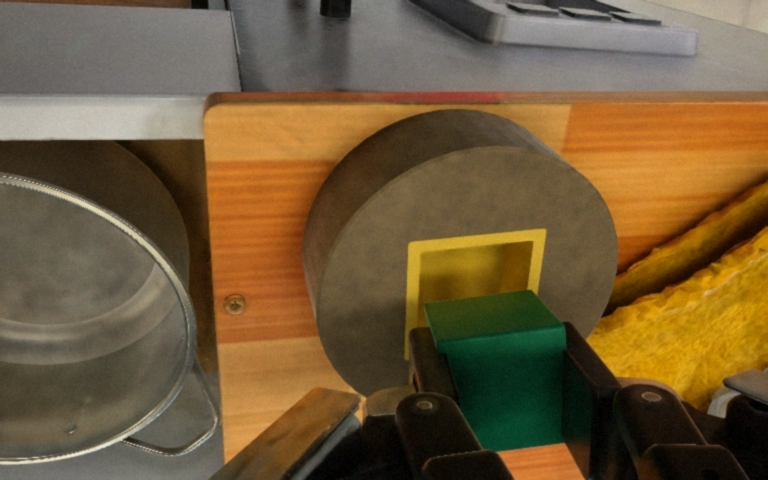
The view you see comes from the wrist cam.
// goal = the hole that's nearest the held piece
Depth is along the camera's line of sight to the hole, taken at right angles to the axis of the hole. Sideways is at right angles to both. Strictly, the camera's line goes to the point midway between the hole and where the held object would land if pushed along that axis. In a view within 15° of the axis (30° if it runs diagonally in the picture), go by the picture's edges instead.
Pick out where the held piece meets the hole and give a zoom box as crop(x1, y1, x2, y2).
crop(330, 160, 620, 450)
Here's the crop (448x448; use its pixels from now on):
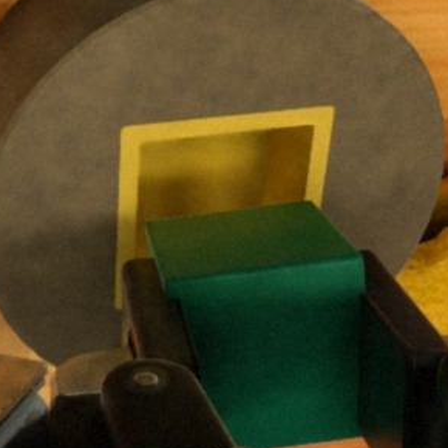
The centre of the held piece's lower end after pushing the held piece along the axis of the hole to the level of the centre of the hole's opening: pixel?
(216,256)
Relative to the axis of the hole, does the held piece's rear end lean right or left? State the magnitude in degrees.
Left, 1 degree
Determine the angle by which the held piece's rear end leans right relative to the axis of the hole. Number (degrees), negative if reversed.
-1
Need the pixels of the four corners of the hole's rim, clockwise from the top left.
(139,142), (315,124), (294,271), (132,293)
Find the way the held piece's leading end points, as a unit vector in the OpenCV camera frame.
[-0.04, -0.21, 0.98]
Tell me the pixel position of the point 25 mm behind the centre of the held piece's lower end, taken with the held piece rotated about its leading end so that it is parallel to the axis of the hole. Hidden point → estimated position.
(292,386)
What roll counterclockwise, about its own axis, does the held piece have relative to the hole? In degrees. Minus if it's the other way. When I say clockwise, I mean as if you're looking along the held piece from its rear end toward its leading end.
5
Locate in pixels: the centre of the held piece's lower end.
(235,288)
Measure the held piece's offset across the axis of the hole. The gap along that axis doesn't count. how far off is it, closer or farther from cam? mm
farther, 8.6 mm
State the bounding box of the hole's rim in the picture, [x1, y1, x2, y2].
[132, 124, 315, 293]
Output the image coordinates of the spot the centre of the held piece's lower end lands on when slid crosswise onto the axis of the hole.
(241,241)
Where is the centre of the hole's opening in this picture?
(221,210)
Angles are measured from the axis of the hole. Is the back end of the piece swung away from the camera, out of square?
No
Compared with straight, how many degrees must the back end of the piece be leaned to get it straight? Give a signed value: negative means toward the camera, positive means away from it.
+19°
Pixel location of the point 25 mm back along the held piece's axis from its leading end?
(266,349)
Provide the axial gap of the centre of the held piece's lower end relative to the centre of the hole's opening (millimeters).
9.8 mm
